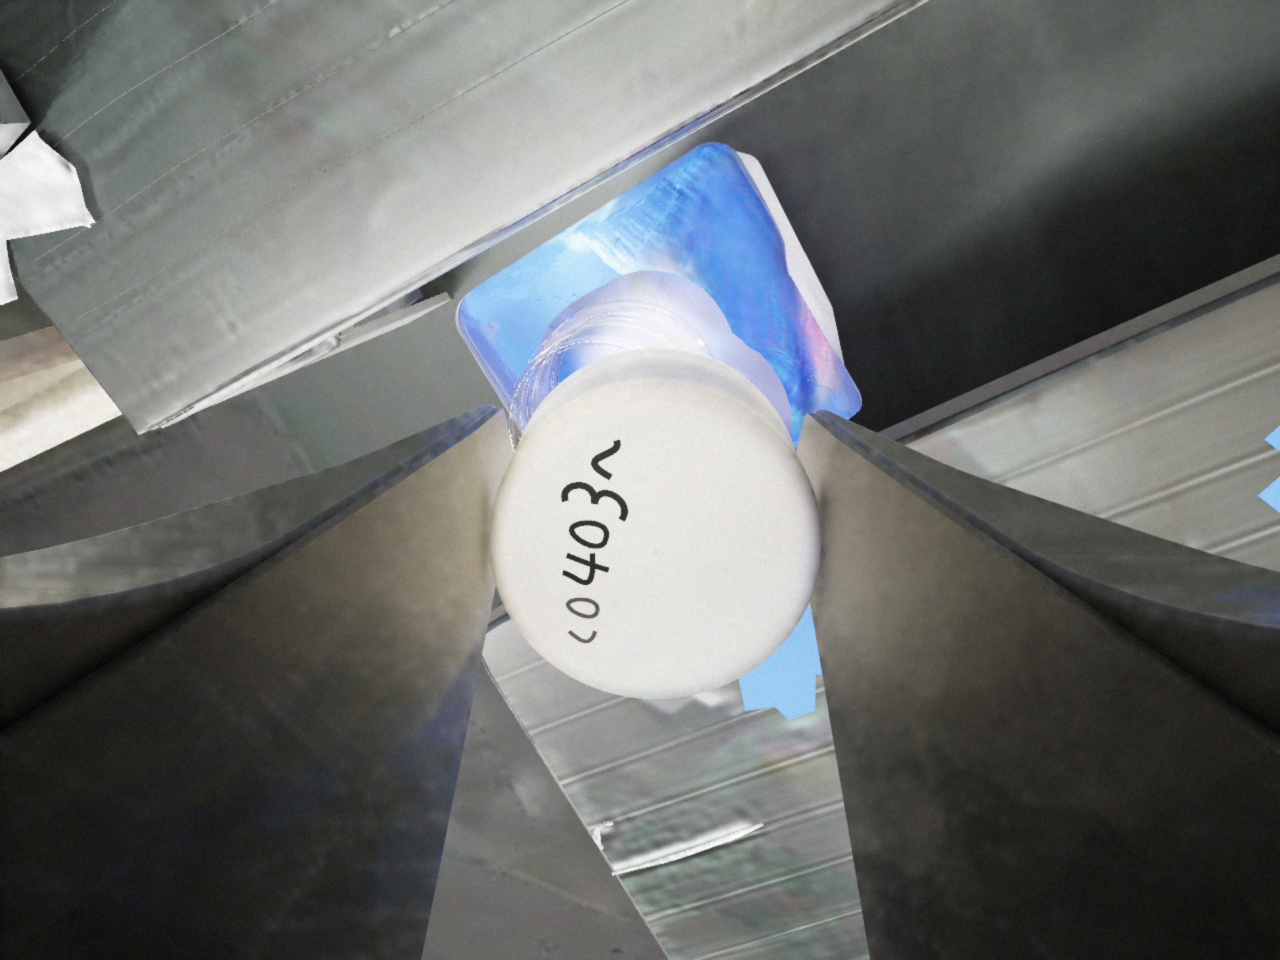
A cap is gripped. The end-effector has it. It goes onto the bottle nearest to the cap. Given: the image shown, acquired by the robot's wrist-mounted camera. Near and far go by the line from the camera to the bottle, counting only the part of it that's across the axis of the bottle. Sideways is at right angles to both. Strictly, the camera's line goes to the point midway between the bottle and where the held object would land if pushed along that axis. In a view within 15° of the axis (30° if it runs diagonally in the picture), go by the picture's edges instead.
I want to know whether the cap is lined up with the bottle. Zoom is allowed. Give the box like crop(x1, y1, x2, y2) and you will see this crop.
crop(330, 130, 1010, 810)
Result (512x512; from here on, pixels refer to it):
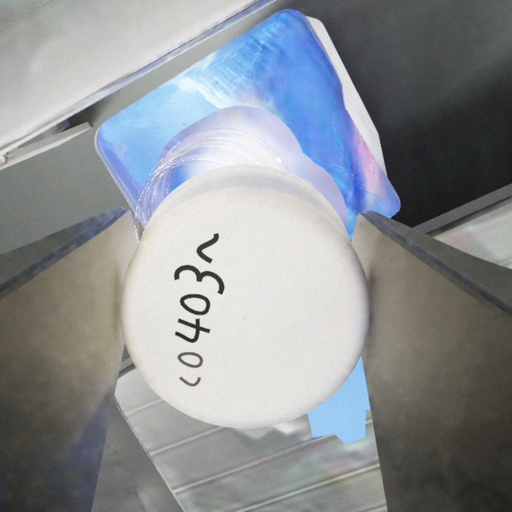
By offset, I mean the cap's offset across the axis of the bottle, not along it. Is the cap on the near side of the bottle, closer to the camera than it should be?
Yes
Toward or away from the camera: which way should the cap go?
Away from the camera
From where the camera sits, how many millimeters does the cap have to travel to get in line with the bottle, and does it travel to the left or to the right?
13.1 mm, to the left
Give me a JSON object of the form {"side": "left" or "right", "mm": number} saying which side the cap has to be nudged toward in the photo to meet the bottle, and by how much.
{"side": "left", "mm": 13.1}
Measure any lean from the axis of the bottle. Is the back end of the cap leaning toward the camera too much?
Yes
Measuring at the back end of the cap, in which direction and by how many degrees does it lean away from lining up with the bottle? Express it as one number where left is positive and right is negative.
-5.1°
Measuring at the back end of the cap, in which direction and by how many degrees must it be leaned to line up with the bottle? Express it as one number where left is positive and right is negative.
+5.1°
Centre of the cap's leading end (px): (245, 271)
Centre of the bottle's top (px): (199, 225)
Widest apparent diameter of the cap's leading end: 215 px
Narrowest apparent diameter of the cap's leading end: 205 px
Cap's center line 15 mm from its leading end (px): (244, 296)
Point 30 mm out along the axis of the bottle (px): (166, 269)
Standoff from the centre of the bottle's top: 29.5 mm
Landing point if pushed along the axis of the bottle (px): (264, 226)
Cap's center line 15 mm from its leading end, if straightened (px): (231, 302)
